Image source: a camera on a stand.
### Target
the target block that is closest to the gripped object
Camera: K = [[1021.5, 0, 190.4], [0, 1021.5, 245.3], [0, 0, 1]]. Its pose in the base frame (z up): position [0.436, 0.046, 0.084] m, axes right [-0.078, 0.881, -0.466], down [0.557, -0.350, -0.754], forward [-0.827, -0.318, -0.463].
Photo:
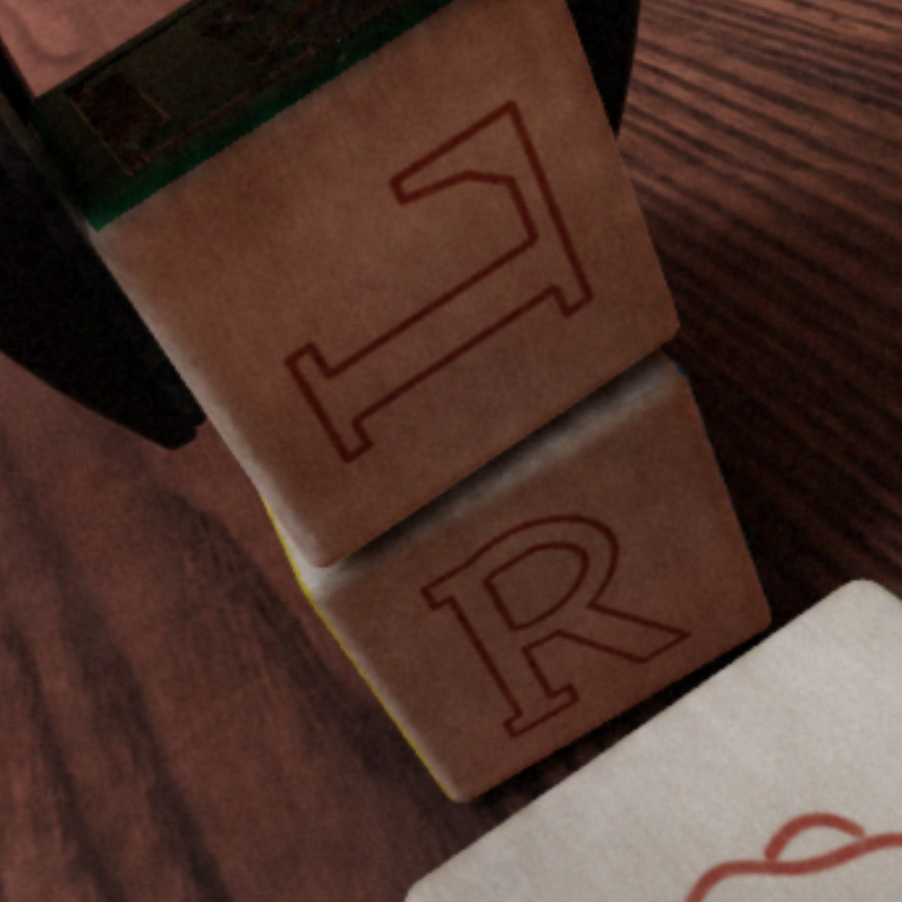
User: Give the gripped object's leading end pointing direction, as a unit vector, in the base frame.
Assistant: [0.03, 0.01, -1.00]

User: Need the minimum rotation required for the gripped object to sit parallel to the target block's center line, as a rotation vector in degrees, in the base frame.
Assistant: [0, 1, 0]

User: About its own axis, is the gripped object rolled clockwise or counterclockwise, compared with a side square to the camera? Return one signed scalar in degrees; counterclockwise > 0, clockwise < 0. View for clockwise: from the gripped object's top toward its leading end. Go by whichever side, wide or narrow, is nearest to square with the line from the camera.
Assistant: 12

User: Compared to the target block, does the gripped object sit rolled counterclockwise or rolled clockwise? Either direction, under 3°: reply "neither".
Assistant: counterclockwise

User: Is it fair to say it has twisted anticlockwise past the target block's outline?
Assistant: Yes

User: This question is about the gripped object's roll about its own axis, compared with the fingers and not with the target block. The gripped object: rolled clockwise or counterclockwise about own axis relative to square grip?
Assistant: counterclockwise

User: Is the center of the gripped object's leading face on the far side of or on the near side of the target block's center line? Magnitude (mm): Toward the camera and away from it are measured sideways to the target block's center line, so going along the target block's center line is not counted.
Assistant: far side, 0.1 mm

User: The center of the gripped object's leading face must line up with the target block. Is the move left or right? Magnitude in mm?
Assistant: left, 0.2 mm

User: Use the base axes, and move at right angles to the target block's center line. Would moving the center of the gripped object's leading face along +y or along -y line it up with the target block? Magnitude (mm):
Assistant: -y, 0.2 mm

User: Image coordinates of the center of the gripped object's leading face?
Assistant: (404, 358)

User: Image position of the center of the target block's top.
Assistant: (404, 364)

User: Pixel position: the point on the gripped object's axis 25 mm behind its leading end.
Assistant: (265, 96)

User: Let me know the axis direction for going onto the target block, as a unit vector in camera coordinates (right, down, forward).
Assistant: [0.47, 0.75, 0.46]

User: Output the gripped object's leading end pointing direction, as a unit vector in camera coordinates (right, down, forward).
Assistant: [0.47, 0.77, 0.44]

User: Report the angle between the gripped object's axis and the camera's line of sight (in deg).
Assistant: 53°

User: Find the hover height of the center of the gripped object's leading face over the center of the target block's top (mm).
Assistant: 0.4 mm

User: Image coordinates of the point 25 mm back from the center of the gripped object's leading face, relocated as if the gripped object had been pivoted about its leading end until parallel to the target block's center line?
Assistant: (267, 99)

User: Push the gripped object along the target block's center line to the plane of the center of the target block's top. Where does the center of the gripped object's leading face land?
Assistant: (406, 362)

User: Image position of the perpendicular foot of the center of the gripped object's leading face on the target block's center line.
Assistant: (402, 360)

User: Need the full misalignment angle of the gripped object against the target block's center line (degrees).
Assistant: 2°
